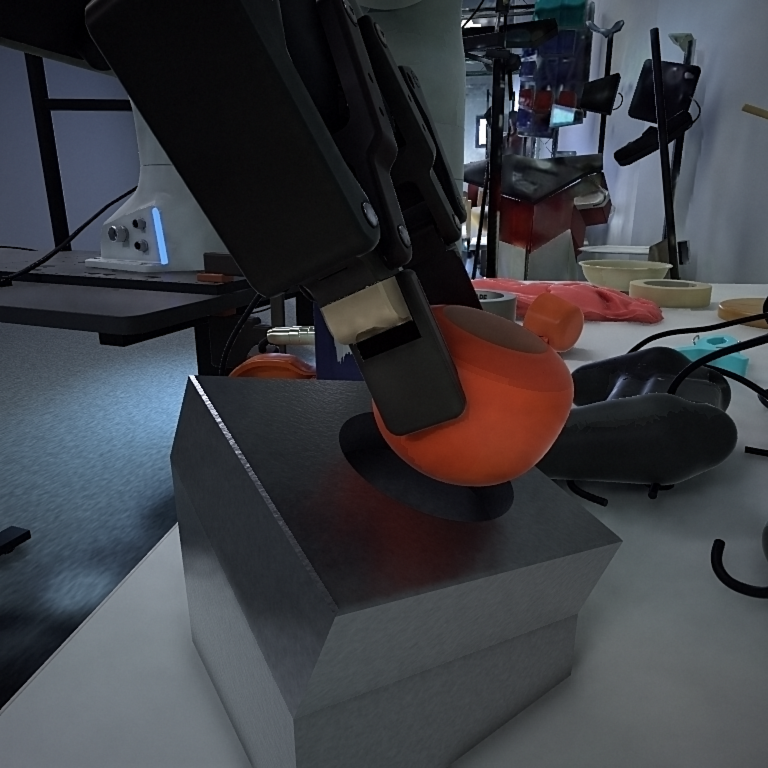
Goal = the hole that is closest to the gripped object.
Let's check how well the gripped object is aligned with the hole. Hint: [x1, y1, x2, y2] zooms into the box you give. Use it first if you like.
[250, 240, 610, 600]
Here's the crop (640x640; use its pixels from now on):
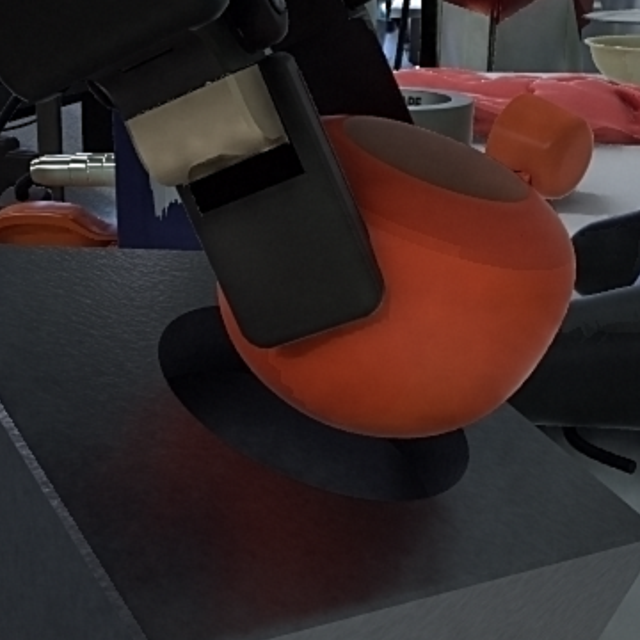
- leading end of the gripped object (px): (339, 383)
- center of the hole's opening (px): (315, 391)
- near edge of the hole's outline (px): (277, 472)
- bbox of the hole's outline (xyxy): [158, 304, 469, 500]
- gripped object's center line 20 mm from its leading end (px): (379, 284)
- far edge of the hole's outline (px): (343, 330)
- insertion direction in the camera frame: [-0.33, 0.87, 0.38]
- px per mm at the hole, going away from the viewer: 2.7
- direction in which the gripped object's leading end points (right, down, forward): [-0.30, 0.87, 0.39]
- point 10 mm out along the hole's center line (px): (336, 342)
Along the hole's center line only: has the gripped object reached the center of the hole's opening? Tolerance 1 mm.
yes
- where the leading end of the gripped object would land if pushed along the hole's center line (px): (338, 386)
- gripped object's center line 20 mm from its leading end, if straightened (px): (382, 285)
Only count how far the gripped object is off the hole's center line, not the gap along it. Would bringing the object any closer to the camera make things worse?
No
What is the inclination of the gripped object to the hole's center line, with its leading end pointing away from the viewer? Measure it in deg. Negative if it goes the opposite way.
1
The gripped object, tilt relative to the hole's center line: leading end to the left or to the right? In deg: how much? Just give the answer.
right, 1 degree
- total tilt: 2 degrees
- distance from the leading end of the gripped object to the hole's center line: 6.1 mm
